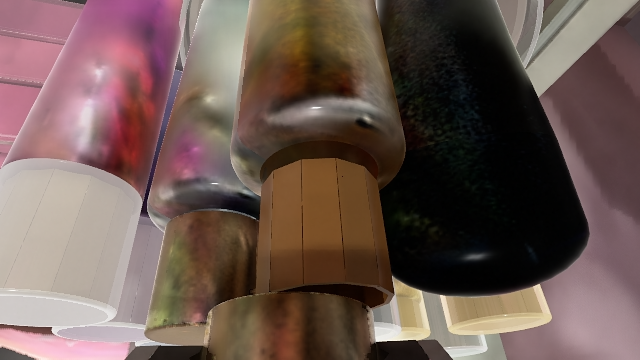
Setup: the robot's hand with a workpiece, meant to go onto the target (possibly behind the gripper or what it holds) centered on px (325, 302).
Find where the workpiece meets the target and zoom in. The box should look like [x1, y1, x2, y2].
[170, 10, 520, 360]
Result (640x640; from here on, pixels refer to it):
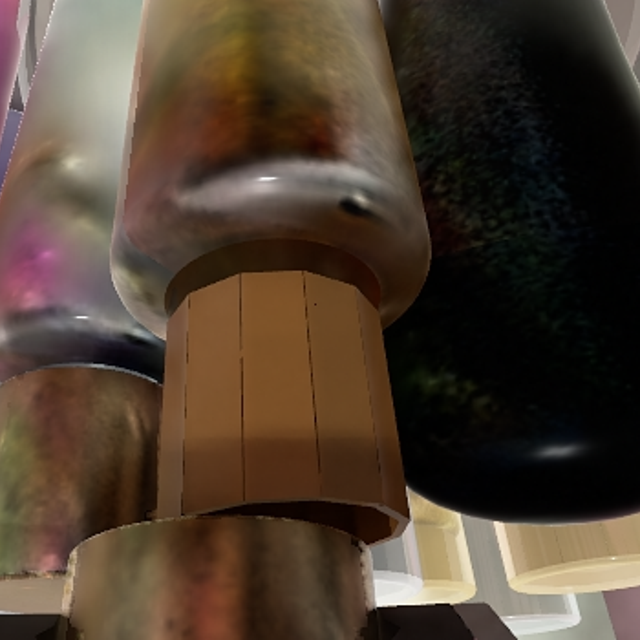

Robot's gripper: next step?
Tilt the workpiece's back end 3° away from the camera, pivoting on its leading end. Shift the workpiece 8.5 mm right and 1.6 mm towards the camera. Then slide it straight on.
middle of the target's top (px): [284, 535]
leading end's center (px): [222, 562]
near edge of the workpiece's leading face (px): [214, 513]
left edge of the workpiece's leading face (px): [73, 566]
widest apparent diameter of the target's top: 251 px
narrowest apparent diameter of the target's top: 62 px
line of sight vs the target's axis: 77°
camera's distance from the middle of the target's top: 9.3 cm
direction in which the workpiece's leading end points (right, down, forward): [-0.03, -0.81, 0.58]
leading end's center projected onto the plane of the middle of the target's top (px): [222, 541]
